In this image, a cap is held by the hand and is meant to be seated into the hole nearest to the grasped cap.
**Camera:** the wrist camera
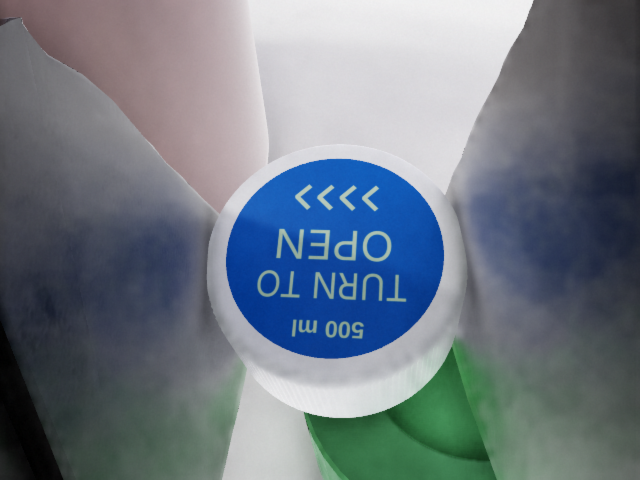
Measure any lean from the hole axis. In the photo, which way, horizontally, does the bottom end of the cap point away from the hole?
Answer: Left
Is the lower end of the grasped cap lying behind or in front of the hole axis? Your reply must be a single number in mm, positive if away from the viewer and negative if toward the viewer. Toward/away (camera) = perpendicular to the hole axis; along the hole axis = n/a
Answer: -2
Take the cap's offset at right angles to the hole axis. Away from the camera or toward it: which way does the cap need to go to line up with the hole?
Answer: away
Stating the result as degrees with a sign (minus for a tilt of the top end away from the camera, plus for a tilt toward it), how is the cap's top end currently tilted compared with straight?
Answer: +21°
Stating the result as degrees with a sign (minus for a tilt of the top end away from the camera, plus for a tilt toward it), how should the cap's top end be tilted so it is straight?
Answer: -21°
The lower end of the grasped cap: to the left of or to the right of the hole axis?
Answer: left
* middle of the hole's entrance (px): (476, 361)
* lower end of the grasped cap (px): (343, 302)
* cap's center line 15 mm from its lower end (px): (334, 257)
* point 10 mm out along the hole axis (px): (478, 318)
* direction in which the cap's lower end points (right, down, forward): [0.09, 0.42, 0.90]
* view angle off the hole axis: 36 degrees
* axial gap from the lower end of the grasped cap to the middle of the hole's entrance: 17 mm
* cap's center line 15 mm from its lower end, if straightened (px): (328, 220)
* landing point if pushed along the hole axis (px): (355, 378)
